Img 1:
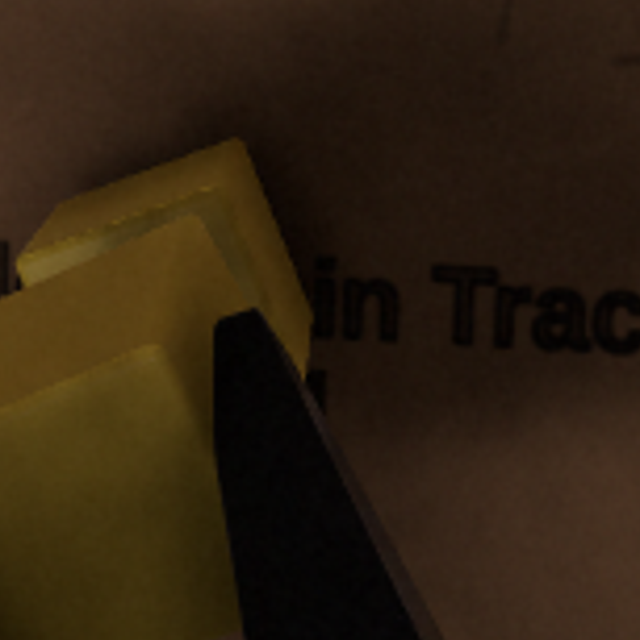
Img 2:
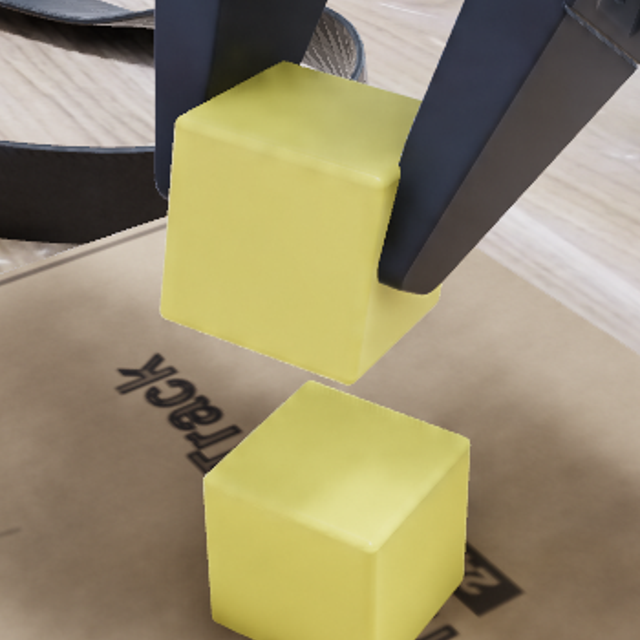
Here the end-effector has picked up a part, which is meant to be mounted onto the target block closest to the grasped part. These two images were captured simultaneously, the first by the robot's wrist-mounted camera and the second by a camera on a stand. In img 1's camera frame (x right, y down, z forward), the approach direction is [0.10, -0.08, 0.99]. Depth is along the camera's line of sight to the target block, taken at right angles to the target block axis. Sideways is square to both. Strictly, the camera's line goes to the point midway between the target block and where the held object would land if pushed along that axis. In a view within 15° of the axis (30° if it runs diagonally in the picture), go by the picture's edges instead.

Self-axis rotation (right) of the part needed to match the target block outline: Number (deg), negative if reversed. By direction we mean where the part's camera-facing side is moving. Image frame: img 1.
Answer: 5

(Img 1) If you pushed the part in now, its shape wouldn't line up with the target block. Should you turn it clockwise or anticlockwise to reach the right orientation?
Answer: Turn it clockwise.

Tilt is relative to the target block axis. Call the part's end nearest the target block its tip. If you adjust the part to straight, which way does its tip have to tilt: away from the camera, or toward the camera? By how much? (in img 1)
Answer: Away from the camera, 9 degrees

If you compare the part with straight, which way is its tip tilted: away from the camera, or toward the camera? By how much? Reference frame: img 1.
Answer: Toward the camera, 9 degrees

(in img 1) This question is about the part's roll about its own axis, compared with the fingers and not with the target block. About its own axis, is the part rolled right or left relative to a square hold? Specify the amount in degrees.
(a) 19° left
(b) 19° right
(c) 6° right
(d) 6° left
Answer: d

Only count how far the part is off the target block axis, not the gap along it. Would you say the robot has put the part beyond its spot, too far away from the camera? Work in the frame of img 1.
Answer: No

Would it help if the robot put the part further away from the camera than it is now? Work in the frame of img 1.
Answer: Yes
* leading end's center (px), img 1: (142, 370)
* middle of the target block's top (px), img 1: (157, 327)
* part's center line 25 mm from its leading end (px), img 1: (95, 534)
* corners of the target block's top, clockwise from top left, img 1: (9, 259), (222, 182), (307, 396), (94, 468)
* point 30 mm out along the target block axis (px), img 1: (111, 440)
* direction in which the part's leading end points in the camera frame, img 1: [0.11, -0.24, 0.96]
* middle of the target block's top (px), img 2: (338, 456)
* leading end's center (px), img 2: (302, 311)
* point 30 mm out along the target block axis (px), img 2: (336, 256)
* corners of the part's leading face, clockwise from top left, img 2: (155, 319), (260, 243), (440, 304), (351, 390)
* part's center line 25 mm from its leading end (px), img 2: (327, 116)
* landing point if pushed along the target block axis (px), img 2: (305, 460)
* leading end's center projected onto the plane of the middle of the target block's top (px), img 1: (173, 294)

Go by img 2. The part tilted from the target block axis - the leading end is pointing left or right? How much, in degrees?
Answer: left, 8°
